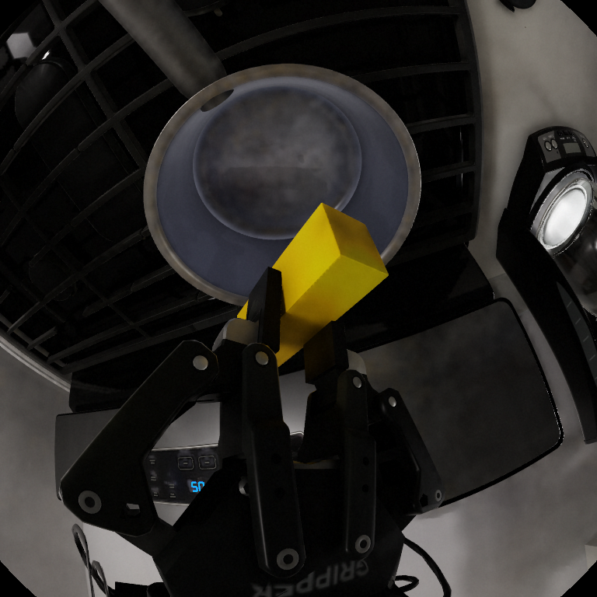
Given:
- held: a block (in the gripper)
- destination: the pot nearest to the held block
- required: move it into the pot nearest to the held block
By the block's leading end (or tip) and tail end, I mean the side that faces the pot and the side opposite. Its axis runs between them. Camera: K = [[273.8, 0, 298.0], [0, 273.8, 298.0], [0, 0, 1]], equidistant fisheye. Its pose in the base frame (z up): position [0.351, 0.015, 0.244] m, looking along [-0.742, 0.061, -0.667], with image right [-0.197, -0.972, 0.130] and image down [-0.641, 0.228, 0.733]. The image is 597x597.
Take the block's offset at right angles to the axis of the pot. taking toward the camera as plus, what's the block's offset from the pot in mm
-14 mm

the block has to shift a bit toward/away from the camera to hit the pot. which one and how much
toward, 14 mm

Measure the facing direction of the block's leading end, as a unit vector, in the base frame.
[0.11, -0.01, -0.99]

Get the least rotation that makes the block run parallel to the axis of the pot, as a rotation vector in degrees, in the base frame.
[1, 6, 0]

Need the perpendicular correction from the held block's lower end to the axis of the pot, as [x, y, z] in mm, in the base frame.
[14.0, -4.1, 0.0]

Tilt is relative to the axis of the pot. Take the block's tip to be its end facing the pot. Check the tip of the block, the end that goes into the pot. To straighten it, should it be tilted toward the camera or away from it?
Away from it

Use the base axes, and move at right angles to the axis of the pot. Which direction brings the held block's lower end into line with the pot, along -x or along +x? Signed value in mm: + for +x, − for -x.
+14

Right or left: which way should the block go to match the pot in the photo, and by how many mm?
Right, 3 mm

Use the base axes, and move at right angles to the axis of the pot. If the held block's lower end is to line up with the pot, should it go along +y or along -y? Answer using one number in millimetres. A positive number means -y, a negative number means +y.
+4

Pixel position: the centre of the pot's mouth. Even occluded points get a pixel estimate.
(286,213)

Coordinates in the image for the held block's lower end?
(291,275)

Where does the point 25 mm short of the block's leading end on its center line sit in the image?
(299,320)

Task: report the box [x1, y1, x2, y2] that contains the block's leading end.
[236, 201, 365, 323]

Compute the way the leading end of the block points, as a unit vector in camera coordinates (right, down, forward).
[-0.14, -0.80, 0.58]

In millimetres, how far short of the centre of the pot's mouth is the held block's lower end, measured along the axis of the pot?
33 mm

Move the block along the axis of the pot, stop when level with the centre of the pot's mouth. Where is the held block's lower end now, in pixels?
(285,236)
